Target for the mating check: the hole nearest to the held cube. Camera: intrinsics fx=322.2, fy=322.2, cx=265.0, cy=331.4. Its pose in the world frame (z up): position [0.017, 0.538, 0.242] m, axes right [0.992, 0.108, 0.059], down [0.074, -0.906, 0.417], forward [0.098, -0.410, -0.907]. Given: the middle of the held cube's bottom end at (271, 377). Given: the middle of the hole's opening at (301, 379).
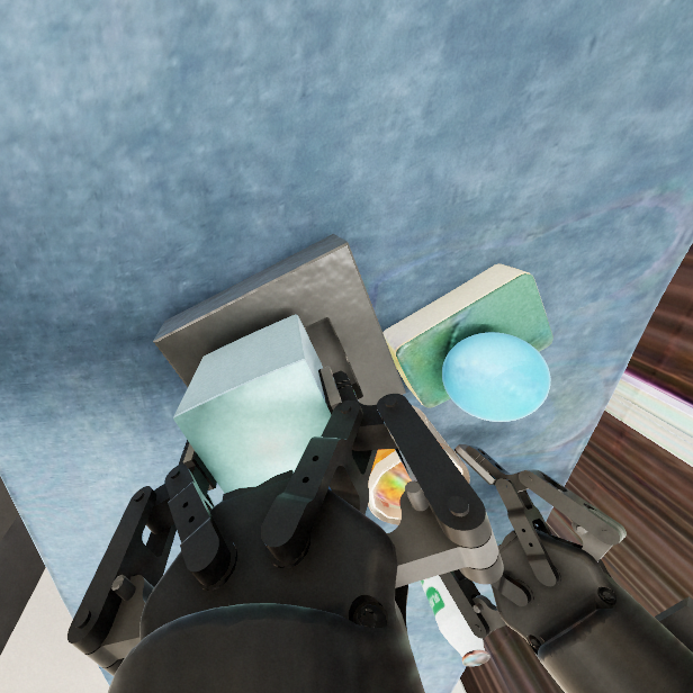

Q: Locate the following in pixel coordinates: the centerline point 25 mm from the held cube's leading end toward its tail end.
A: (271, 396)

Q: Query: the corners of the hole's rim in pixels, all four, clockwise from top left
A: (231, 362), (328, 315), (365, 396), (278, 433)

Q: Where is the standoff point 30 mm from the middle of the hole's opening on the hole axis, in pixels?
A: (308, 404)

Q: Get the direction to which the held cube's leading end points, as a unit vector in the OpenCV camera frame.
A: [0.03, -0.37, 0.93]

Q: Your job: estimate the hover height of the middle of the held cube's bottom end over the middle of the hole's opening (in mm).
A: 12.8

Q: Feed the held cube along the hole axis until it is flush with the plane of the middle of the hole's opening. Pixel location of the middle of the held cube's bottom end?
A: (270, 367)

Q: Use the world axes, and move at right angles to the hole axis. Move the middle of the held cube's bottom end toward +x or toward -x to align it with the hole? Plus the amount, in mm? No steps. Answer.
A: 24.5 mm +x

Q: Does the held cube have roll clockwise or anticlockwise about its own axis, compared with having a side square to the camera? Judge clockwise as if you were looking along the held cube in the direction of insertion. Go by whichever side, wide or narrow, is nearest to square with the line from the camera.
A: Anticlockwise

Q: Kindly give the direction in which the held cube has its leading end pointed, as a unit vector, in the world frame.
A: [0.09, -0.04, -0.99]

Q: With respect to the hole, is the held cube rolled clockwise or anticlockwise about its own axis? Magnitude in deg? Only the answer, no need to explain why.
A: 1 degree clockwise

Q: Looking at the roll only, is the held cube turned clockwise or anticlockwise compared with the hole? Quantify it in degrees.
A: 1 degree clockwise

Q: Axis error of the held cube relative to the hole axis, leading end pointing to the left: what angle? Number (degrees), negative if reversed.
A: -4

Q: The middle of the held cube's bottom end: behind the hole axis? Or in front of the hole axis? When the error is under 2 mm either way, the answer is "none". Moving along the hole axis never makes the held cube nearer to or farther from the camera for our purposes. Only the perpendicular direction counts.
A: In front

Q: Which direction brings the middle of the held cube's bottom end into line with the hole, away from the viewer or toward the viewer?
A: Away

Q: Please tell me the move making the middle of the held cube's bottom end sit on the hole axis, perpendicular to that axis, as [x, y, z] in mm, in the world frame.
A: [24.5, -8.9, 0.0]

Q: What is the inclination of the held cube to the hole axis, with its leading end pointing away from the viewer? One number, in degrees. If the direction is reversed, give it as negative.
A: 4

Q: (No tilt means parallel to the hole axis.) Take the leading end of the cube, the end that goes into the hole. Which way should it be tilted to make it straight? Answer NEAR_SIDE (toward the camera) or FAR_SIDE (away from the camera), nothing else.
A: NEAR_SIDE
